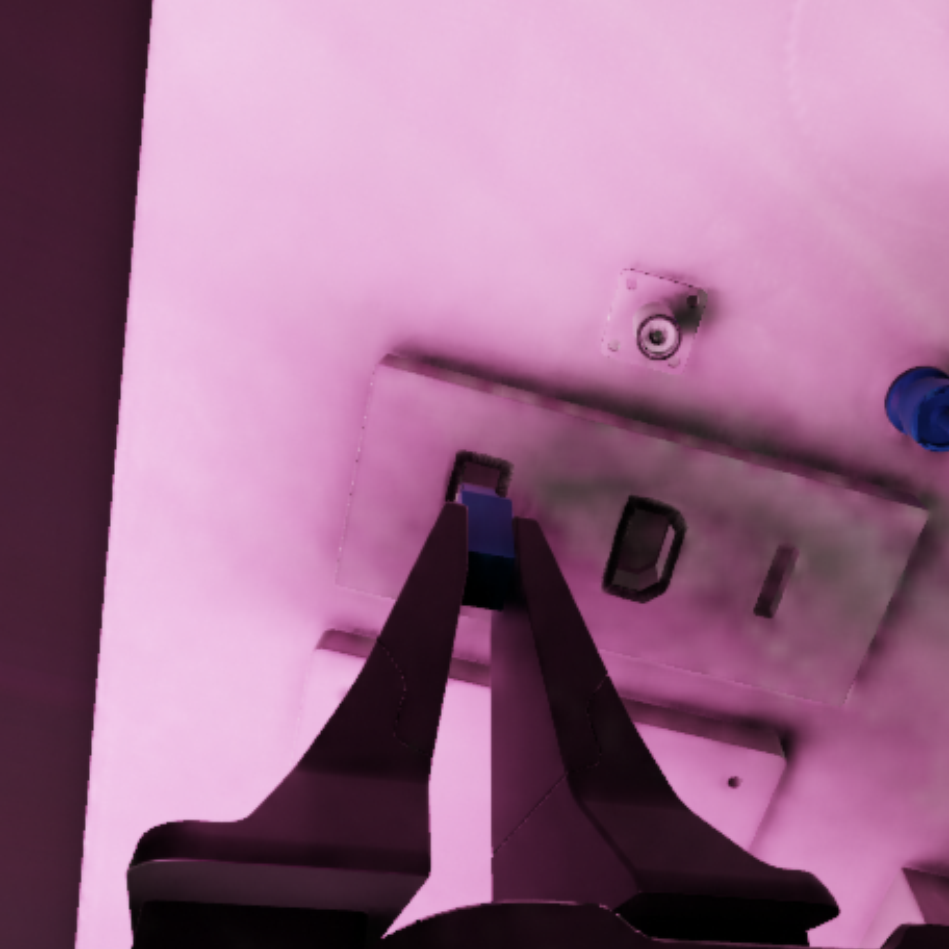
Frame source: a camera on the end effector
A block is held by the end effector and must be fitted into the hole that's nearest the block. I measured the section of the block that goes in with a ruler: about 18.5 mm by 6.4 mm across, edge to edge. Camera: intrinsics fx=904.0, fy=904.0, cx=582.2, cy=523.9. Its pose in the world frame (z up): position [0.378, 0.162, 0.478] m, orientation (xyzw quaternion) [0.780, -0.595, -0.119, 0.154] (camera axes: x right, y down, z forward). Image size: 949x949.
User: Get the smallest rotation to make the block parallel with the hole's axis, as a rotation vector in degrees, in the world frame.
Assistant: [-12, -7, 0]
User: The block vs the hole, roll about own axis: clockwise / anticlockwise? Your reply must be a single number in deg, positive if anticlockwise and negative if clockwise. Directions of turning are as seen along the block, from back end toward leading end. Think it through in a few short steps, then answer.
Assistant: Across its leading end, its midline runs from (450,526) to (483,532)
Matched to the hole, that would run from (450,526) to (483,532)
So it's rolled about 0°
Answer: 0
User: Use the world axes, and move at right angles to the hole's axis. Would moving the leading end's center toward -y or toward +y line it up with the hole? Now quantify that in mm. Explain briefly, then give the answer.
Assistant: Move to the right ≈ -0.3 mm, along [-0.06, -1.00, 0.00]
Move further from the camera ≈ 0.0 mm, along [-1.00, 0.06, 0.00]
y: -0.3 × -1.0 + 0.0 × 0.06 = 0.3 mm
Answer: +y, 0.3 mm
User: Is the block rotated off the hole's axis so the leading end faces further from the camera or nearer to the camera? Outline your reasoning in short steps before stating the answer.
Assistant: Leading end at (466,529)
20 mm back along its center line: (478,567)
If it were straight, that would be at (452,574)
The difference has a component of 13.1 px nearer to the camera
At about 5.18 px/mm, that's 13.1 / 5.18 = 2.5 mm
Its back end leans asin(2.5 / 20) = 7° that way, so its leading end points further from the camera
Answer: Further
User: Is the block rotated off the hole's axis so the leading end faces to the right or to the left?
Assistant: Left
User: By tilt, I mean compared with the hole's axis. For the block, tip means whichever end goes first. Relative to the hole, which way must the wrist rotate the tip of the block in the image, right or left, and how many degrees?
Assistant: Right, 11 degrees
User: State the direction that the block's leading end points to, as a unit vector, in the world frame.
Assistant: [-0.11, 0.20, -0.97]
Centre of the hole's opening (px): (472,508)
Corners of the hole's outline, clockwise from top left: (464,460), (501,469), (479,554), (444,545)
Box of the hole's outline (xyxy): [444, 460, 501, 554]
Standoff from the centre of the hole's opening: 11.1 mm
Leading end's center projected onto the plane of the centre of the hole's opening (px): (473,508)
